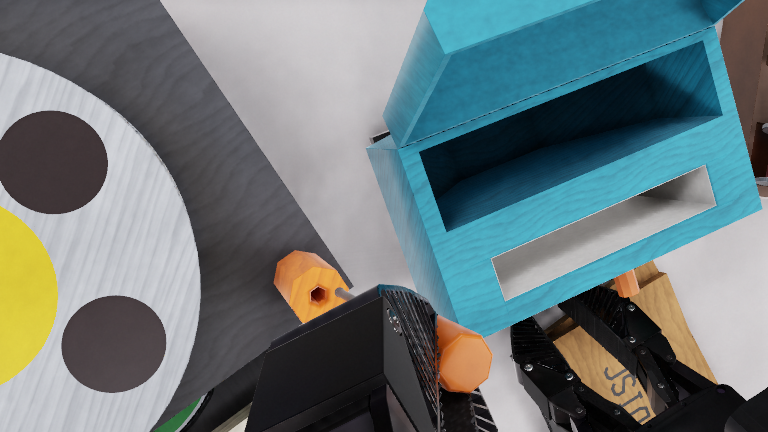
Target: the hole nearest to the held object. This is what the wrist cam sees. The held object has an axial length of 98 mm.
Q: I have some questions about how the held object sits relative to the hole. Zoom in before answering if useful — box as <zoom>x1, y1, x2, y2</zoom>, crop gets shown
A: <zoom>290, 240, 390, 340</zoom>
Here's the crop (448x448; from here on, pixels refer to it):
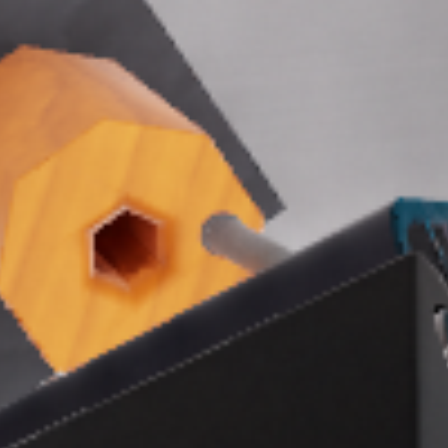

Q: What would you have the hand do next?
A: Tilt the held object's rear end 5° left, pivoting on its leading end. Shift the held object 0.2 cm left and 0.6 cm down in the image. Then push it straight in.
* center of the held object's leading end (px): (215, 230)
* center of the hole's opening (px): (131, 252)
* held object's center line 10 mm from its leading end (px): (255, 253)
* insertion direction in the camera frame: [-0.27, -0.10, 0.96]
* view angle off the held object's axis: 20°
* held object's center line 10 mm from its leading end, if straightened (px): (243, 255)
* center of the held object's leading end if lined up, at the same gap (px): (189, 312)
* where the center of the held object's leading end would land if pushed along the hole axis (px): (156, 177)
